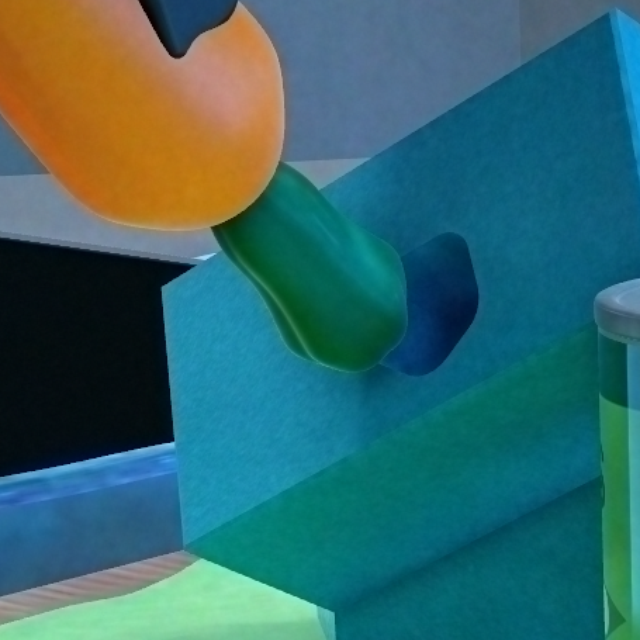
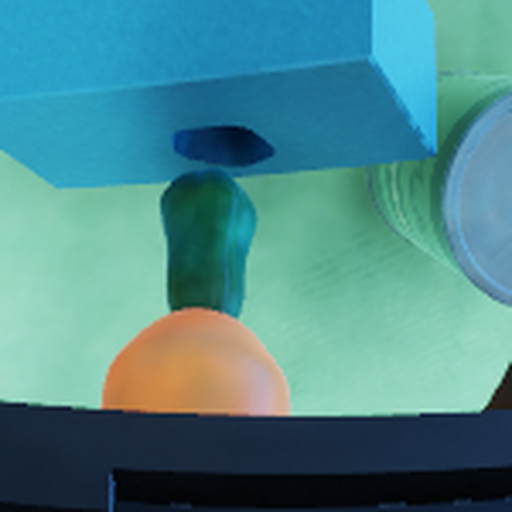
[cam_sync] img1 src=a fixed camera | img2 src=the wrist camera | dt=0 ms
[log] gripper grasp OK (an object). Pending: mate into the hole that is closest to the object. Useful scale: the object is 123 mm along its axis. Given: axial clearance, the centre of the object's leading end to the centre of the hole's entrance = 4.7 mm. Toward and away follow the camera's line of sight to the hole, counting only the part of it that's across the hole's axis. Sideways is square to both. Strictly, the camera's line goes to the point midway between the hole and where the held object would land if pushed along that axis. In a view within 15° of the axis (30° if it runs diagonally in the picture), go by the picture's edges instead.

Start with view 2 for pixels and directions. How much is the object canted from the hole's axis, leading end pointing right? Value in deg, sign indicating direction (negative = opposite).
-2

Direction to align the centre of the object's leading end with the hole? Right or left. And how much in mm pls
2.0 mm right

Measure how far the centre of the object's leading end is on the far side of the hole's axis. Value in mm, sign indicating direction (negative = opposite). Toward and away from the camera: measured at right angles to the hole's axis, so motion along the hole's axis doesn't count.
6.4

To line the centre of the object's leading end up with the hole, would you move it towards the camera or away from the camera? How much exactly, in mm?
6.4 mm towards

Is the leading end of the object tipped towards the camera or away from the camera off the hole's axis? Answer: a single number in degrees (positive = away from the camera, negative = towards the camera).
18

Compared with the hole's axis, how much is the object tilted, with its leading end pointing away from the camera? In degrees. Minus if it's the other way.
18
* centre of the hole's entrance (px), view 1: (423, 304)
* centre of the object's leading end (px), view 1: (376, 340)
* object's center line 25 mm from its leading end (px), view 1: (262, 210)
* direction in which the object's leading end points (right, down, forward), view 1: [0.51, 0.58, 0.63]
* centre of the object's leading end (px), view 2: (208, 182)
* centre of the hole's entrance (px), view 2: (223, 146)
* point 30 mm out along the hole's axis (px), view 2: (209, 308)
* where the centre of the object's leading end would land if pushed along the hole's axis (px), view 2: (210, 158)
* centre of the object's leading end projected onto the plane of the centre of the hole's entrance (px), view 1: (401, 352)
